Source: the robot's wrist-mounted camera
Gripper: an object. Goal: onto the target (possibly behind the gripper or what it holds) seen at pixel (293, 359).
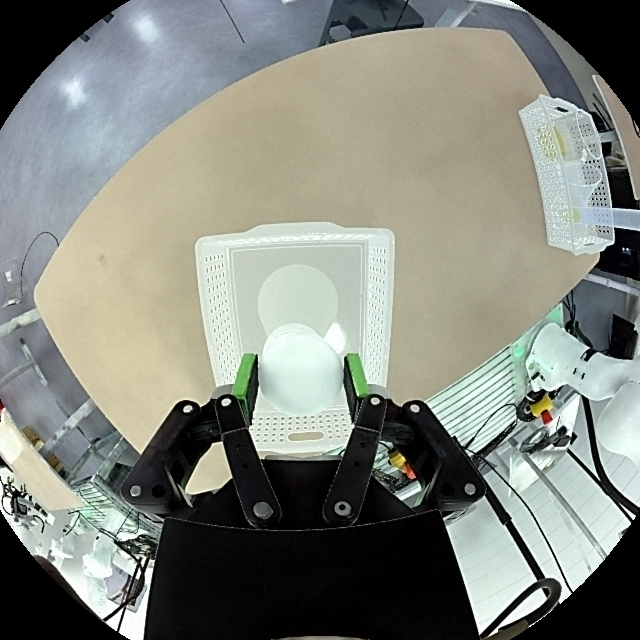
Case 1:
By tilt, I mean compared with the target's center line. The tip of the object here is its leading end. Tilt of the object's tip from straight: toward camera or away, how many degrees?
Away, 17.5°
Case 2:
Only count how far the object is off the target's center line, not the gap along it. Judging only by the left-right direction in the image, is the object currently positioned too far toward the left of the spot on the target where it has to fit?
No
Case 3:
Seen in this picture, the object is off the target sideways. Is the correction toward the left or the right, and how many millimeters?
Toward the left, 5.0 mm
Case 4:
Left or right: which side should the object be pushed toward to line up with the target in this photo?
left
